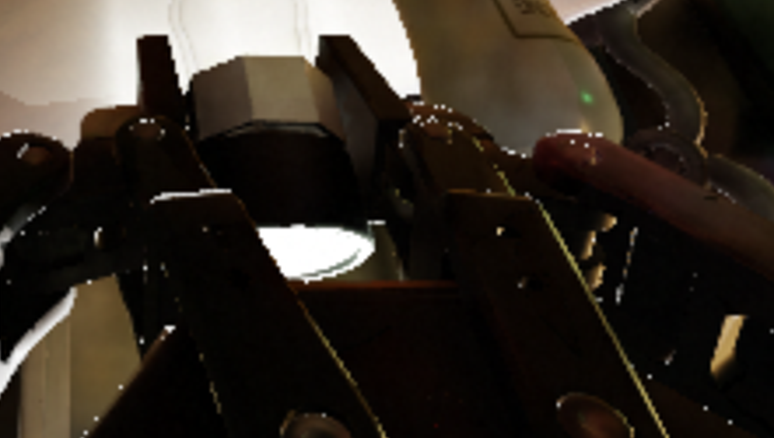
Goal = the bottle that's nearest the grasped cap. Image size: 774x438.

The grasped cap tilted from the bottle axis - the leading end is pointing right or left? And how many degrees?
right, 0.2°
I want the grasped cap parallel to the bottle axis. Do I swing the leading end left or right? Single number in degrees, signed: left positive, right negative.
0.2
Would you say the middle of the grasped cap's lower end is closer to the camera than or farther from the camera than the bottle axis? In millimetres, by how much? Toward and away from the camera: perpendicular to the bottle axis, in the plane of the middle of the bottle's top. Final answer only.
farther, 4 mm
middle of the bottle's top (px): (266, 155)
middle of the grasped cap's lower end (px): (258, 168)
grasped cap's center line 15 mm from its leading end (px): (271, 247)
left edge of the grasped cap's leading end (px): (167, 178)
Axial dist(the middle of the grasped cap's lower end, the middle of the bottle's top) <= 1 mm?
yes
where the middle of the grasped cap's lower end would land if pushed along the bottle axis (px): (257, 164)
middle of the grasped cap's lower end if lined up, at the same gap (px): (266, 158)
